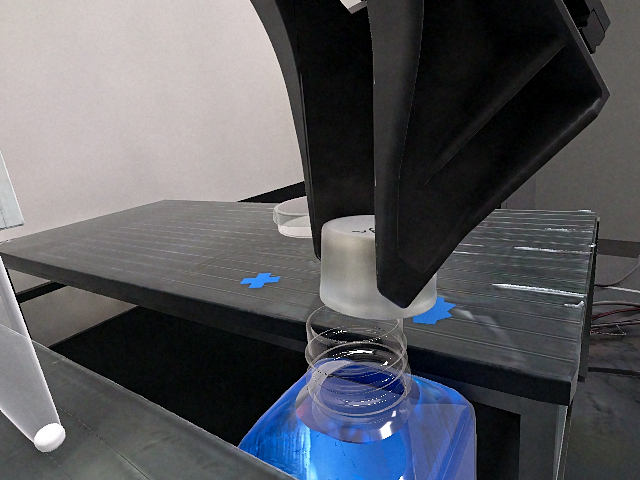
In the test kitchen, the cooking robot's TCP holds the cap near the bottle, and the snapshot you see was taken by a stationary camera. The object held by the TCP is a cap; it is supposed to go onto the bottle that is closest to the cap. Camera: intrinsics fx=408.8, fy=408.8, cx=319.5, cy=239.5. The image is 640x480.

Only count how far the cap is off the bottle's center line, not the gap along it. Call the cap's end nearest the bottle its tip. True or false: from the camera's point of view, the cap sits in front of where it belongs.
False
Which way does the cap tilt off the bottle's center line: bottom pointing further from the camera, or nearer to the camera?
Nearer
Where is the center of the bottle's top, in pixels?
(353, 318)
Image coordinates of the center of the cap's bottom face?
(376, 295)
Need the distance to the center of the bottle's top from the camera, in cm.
14.6 cm
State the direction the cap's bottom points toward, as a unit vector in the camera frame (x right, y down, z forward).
[0.01, 0.97, 0.25]
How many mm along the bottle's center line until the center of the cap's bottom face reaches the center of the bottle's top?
6.0 mm
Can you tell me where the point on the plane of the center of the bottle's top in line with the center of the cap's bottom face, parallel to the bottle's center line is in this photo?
(378, 310)
